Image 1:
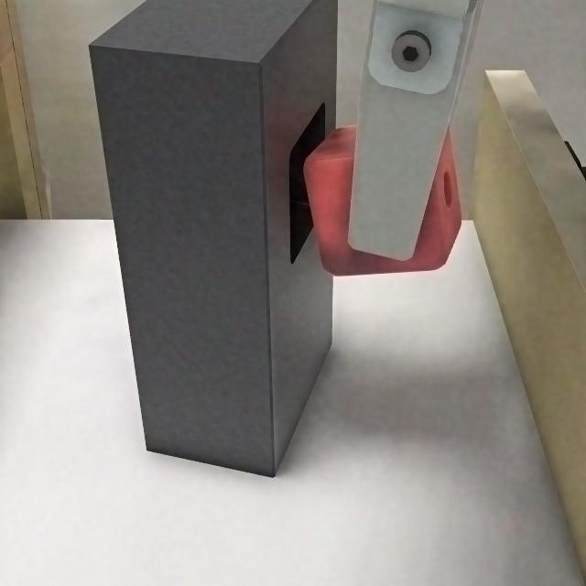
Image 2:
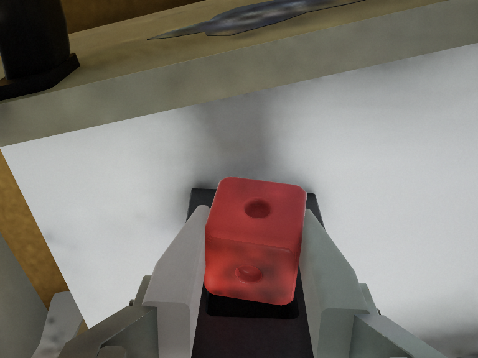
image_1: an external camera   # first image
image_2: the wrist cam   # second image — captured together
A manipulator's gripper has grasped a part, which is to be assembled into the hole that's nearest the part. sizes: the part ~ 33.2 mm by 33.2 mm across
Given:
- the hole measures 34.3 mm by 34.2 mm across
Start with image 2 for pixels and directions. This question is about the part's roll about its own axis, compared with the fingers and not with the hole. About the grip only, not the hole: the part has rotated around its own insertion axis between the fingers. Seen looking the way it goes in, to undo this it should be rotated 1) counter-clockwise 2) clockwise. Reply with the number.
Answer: 1

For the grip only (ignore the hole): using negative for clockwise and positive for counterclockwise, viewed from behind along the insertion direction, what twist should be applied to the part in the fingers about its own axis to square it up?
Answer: 8°

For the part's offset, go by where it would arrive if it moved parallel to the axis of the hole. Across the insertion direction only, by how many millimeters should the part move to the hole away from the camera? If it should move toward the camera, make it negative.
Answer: -4.5 mm

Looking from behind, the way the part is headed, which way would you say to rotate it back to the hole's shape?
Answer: Counterclockwise.

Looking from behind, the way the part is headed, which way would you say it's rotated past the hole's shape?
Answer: Clockwise.

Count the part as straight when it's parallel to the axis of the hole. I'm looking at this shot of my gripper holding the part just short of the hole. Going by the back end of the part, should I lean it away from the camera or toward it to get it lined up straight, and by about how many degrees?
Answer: Away from the camera, 14°

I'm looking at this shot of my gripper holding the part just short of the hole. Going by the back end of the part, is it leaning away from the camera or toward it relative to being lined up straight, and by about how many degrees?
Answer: Toward the camera, 14°

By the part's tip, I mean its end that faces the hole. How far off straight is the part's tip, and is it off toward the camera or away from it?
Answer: 14°, away from the camera
